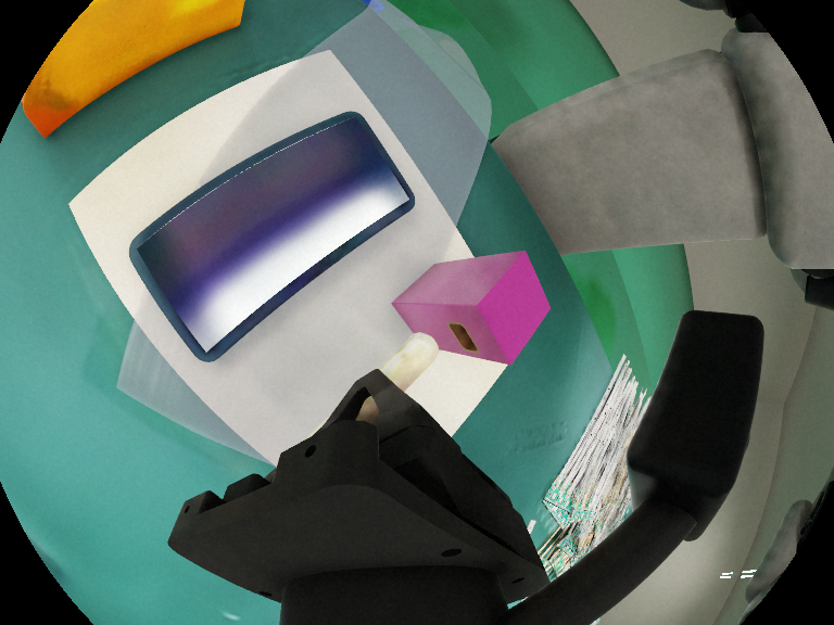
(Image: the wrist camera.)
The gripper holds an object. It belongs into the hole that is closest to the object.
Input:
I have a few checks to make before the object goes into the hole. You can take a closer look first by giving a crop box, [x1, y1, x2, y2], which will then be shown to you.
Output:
[340, 230, 540, 430]
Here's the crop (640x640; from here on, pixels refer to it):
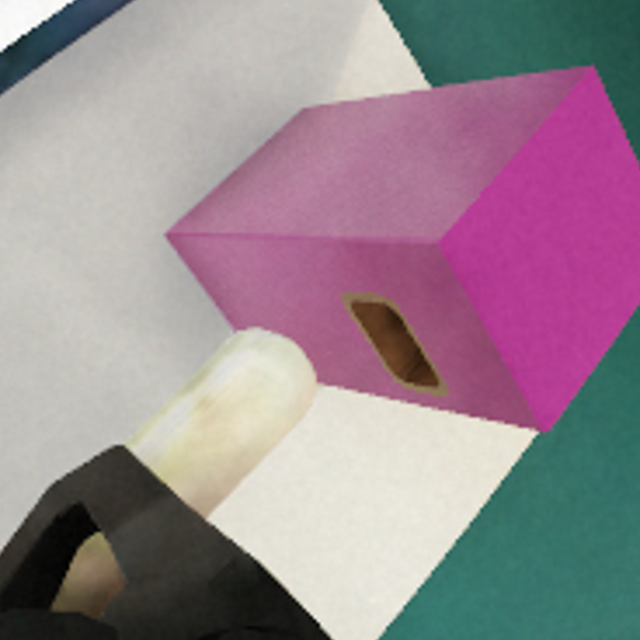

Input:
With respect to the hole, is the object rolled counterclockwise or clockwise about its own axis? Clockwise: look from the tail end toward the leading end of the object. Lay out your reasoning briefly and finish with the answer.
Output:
Across its leading end, its midline runs from (279, 326) to (310, 373)
Matched to the hole, that would run from (276, 325) to (312, 374)
So it's rolled about 7° clockwise
Answer: clockwise

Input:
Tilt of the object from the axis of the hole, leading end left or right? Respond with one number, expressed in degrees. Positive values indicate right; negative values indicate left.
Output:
+1

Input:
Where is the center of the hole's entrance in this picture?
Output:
(395, 344)

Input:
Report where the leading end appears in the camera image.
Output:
(294, 350)

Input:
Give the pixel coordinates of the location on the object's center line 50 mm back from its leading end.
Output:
(72, 572)

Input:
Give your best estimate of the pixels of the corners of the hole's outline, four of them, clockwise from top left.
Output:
(344, 299), (392, 304), (445, 390), (397, 381)

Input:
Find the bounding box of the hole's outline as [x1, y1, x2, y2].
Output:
[344, 299, 445, 390]

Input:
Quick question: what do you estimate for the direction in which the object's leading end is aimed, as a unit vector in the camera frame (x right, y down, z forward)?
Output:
[0.68, -0.65, 0.32]

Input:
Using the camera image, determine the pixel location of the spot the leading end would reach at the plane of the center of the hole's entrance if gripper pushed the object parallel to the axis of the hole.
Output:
(344, 297)
